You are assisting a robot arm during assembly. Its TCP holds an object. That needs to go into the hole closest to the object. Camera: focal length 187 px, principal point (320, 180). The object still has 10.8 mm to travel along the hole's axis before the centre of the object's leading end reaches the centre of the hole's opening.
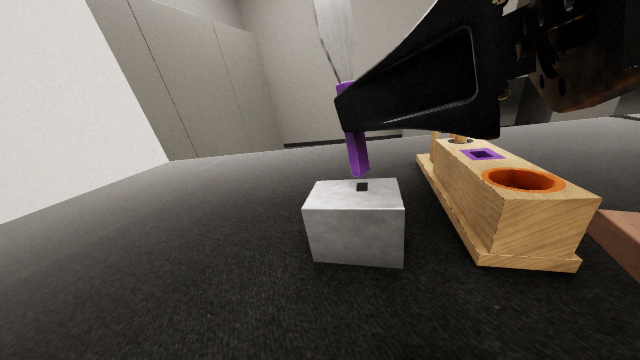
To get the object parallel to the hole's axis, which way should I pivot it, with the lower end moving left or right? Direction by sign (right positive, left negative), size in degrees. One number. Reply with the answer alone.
-4

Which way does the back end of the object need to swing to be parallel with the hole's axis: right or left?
right
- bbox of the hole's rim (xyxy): [355, 182, 367, 191]

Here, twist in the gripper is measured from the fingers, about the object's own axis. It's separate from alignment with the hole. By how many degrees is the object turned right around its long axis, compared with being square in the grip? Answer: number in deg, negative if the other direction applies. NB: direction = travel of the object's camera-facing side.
-6
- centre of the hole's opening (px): (361, 186)

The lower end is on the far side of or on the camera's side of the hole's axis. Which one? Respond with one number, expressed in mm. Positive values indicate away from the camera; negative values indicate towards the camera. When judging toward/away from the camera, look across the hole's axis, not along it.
0.2
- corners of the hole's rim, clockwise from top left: (356, 182), (367, 182), (367, 191), (355, 191)
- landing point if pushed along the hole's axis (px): (362, 186)
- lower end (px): (361, 173)
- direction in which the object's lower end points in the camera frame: [0.23, 0.90, 0.36]

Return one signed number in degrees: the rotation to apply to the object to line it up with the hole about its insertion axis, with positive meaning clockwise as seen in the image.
-27

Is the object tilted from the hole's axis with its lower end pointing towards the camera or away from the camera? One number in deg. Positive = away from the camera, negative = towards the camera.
-2

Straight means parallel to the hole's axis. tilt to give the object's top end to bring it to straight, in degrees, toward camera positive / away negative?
+2°
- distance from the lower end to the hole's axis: 0.4 mm
